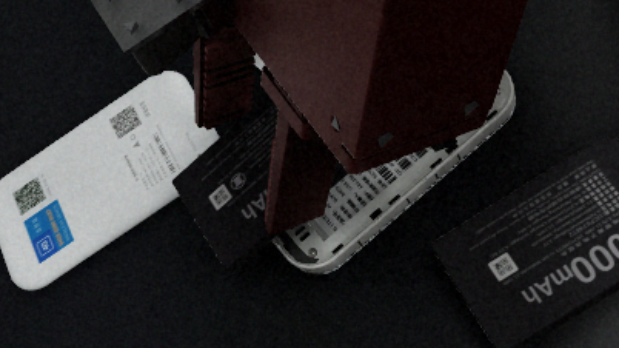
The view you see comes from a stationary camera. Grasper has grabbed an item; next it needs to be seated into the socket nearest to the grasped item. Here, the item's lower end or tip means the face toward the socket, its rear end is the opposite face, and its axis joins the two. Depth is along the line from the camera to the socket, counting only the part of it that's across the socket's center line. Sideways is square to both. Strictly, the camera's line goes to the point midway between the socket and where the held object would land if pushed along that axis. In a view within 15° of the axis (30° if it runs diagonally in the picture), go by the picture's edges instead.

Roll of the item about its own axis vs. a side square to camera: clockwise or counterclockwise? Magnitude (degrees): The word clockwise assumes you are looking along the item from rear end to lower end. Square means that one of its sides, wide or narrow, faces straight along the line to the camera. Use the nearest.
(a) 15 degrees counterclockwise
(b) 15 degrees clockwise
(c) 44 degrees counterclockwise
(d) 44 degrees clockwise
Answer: b
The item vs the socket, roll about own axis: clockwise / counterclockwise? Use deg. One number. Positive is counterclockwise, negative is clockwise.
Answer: -5
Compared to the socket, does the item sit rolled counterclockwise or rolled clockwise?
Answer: Clockwise
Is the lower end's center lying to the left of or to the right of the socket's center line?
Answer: Left
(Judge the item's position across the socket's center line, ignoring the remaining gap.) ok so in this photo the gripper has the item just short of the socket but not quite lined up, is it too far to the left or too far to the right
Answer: too far to the left
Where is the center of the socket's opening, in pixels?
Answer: [363, 132]
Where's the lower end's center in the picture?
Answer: [277, 165]
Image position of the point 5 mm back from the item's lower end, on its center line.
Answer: [271, 160]
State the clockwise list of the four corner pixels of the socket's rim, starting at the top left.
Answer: [251, 158], [400, 29], [484, 104], [323, 243]
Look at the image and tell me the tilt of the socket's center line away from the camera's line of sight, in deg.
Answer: 33 degrees
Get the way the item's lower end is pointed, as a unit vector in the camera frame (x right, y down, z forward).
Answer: [0.46, 0.36, 0.81]
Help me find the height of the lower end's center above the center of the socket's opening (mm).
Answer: 5.5 mm
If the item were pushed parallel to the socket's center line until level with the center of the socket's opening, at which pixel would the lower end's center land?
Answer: [283, 171]
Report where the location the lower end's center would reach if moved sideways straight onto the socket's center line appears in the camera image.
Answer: [359, 125]
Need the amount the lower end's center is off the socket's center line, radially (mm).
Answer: 34.5 mm
